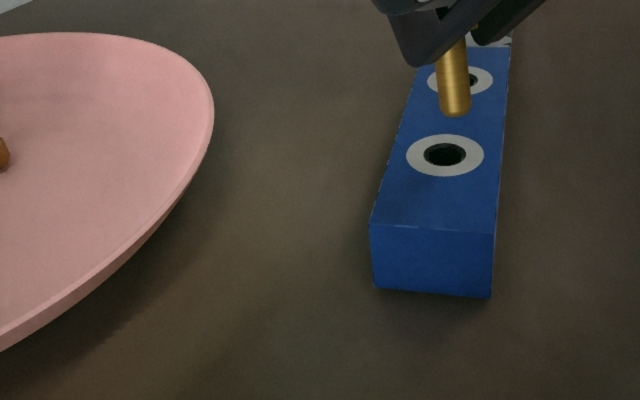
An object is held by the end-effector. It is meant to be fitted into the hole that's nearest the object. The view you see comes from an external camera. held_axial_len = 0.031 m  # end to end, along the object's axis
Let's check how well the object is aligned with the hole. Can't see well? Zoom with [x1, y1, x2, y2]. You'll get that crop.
[360, 50, 550, 240]
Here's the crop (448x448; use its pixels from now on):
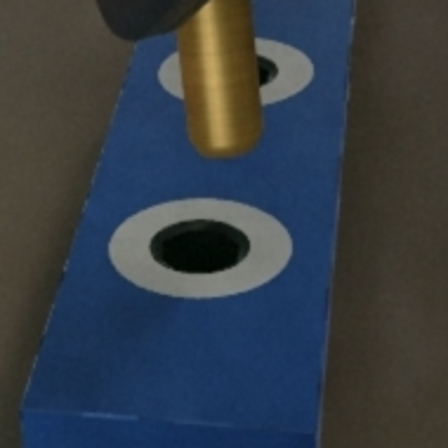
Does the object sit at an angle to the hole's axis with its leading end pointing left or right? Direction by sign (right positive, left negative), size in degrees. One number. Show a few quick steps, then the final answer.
Leading end at (227, 149)
10 mm back along its center line: (218, 60)
If it were straight, that would be at (228, 66)
The difference has a component of 10.8 px left
At about 9.71 px/mm, that's 10.8 / 9.71 = 1.1 mm
Its tail end leans asin(1.1 / 10) = 6° that way, so its leading end points right
Answer: 6
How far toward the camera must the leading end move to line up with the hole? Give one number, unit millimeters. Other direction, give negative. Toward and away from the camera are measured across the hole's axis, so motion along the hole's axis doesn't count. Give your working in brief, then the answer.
Leading end at (227, 149), hole at (198, 246)
Gap along the axis ≈ 15.2 mm
Pushed straight in, it lands at (226, 265)
Its miss has a component of 19.8 px toward the camera
Scale that way ≈ 4.82 px/mm
Offset = 19.8 / 4.82 = 4.1 mm
Answer: -4.1
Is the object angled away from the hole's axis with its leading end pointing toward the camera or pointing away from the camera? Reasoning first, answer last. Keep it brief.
If it were straight, the object would be seen about 60° from end-on
It's seen about 71° from end-on
Its tail end leans 71 - 60 = 11° away from the camera, so its leading end points toward the camera
Answer: toward
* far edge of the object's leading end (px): (228, 138)
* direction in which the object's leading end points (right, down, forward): [0.19, 0.89, 0.42]
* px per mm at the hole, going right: 8.7
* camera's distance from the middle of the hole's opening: 18.3 cm
